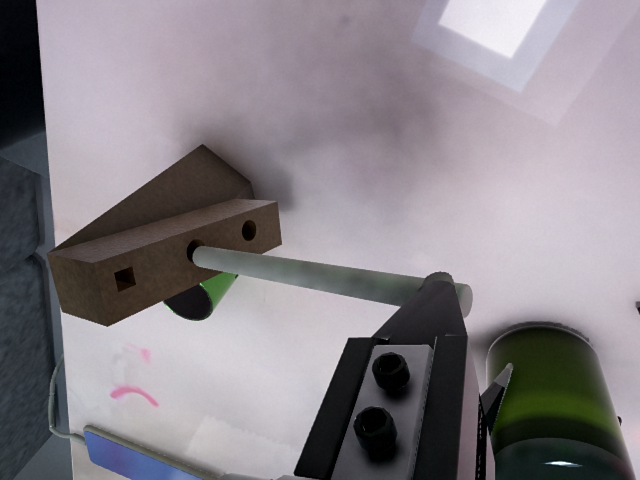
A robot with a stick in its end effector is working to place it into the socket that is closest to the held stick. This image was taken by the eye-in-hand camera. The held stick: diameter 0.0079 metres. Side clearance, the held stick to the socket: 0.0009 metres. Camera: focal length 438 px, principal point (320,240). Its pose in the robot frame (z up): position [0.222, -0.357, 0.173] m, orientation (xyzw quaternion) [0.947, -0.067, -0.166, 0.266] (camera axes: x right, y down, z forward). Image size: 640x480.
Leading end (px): (200,256)
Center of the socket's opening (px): (196,251)
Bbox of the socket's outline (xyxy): [186, 238, 205, 263]
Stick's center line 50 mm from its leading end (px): (295,272)
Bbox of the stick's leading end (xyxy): [191, 246, 209, 266]
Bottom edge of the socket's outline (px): (194,263)
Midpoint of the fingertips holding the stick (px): (443,284)
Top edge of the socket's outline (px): (198,238)
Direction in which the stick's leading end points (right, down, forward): [-0.76, -0.07, 0.65]
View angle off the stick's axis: 35°
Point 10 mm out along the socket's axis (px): (214,253)
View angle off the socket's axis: 42°
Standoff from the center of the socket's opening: 7.4 mm
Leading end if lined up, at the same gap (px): (209,253)
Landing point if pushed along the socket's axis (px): (187,254)
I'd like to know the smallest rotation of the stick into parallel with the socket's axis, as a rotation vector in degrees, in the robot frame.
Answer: [1, 7, -5]
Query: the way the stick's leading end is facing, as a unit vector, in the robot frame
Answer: [-0.93, -0.09, -0.35]
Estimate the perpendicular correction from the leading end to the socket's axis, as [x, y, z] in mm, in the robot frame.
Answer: [1.0, -1.3, -4.2]
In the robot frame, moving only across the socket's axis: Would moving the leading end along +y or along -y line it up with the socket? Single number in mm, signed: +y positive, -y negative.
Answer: -1.3
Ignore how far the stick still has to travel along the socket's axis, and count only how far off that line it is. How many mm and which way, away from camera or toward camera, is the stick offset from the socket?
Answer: 4.1 mm toward the camera.
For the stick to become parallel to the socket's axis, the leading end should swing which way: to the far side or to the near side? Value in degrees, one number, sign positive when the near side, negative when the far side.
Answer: 8
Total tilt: 9°
